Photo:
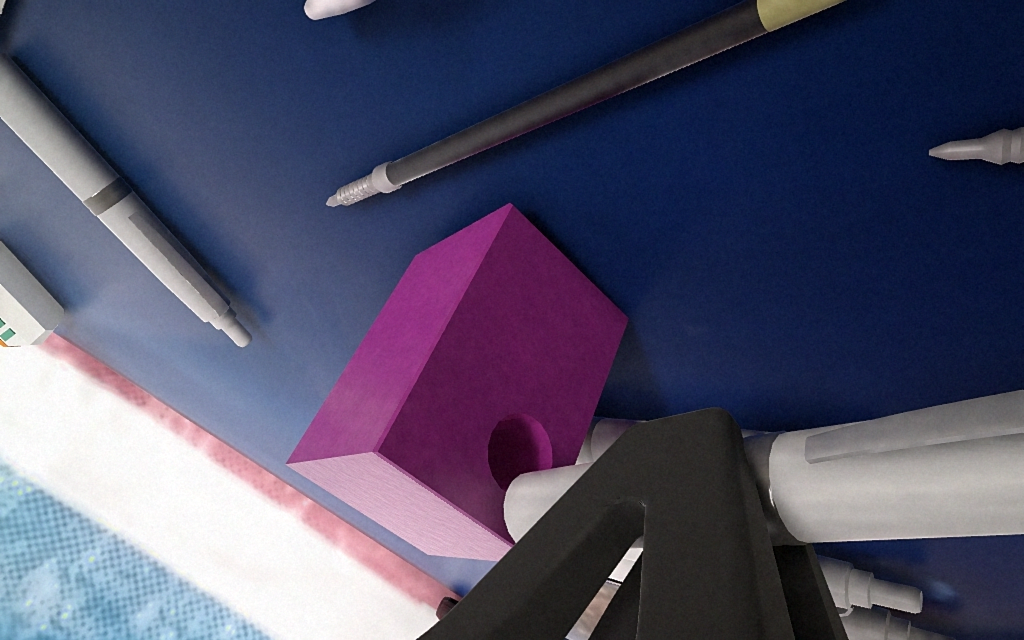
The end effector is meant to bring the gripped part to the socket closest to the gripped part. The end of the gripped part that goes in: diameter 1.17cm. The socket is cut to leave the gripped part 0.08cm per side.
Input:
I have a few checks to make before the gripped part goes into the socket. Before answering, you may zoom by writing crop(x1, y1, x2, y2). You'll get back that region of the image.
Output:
crop(380, 330, 690, 640)
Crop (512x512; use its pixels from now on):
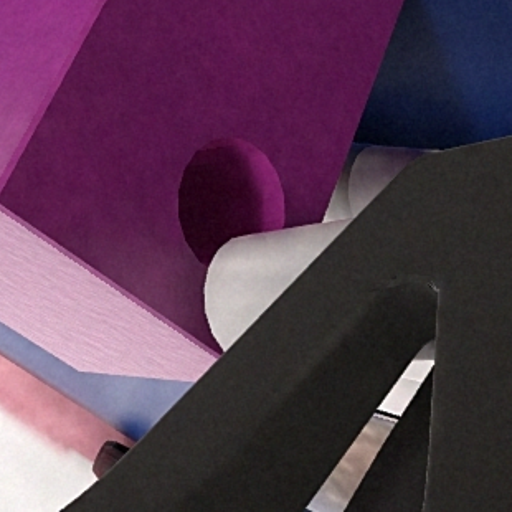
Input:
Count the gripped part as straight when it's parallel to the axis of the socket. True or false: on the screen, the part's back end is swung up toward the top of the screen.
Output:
True
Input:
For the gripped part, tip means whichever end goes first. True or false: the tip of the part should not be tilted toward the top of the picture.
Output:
False
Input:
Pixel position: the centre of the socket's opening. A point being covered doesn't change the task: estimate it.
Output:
(233, 206)
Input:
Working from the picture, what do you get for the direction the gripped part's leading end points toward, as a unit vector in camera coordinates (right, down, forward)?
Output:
[-0.66, 0.27, 0.70]
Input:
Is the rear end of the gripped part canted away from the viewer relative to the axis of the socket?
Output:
Yes
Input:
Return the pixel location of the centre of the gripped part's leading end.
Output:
(250, 298)
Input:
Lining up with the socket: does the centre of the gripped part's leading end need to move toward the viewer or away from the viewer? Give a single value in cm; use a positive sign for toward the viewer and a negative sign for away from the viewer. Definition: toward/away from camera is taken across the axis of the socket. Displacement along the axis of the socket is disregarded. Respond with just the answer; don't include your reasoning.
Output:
-0.03
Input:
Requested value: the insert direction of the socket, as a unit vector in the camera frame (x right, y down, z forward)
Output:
[-0.62, 0.21, 0.75]
